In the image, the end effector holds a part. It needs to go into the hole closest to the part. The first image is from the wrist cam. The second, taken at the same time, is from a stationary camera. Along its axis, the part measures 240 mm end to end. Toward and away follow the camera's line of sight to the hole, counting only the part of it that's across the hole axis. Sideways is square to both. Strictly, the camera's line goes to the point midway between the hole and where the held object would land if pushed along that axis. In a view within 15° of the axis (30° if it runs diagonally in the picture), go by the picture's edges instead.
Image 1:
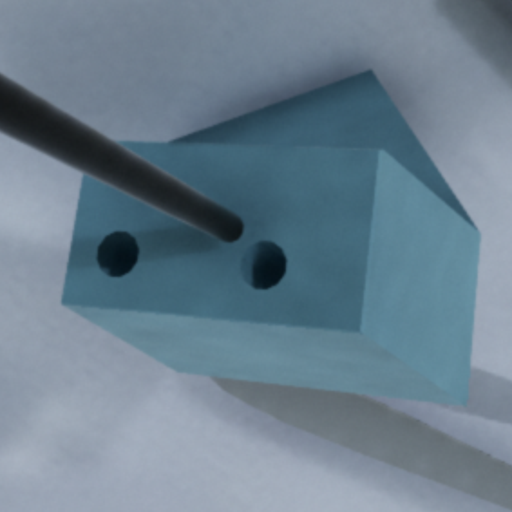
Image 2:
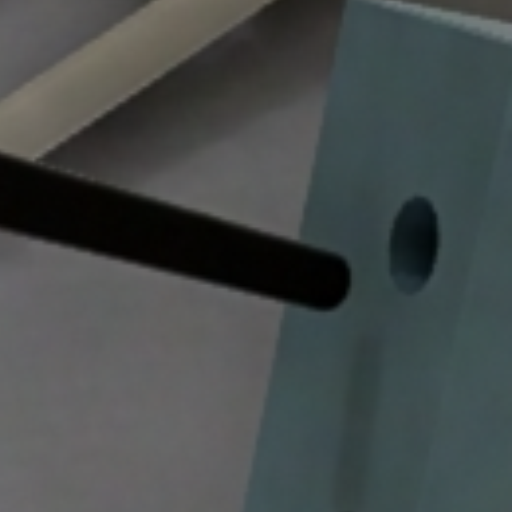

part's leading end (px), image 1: (230, 228)
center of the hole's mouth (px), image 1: (263, 265)
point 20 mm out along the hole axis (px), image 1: (201, 221)
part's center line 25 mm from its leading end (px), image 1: (174, 197)
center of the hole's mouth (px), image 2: (413, 245)
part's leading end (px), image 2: (337, 284)
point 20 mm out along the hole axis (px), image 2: (157, 212)
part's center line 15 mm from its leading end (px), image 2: (169, 238)
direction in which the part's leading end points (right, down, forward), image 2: [0.73, 0.18, 0.66]
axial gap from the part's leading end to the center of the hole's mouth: 3.1 mm
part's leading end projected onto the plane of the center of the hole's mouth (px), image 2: (374, 289)
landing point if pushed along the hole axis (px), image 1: (239, 234)
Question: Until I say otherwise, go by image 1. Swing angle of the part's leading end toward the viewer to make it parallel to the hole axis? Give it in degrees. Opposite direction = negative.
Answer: 11.4
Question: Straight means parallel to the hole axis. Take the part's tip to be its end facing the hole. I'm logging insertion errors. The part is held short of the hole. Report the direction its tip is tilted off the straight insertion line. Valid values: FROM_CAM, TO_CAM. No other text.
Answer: FROM_CAM
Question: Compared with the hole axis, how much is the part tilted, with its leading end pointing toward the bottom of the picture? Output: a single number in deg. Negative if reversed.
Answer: -2.5
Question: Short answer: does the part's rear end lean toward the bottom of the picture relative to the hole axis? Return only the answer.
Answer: yes
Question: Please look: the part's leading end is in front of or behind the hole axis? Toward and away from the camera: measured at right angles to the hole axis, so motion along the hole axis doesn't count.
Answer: behind
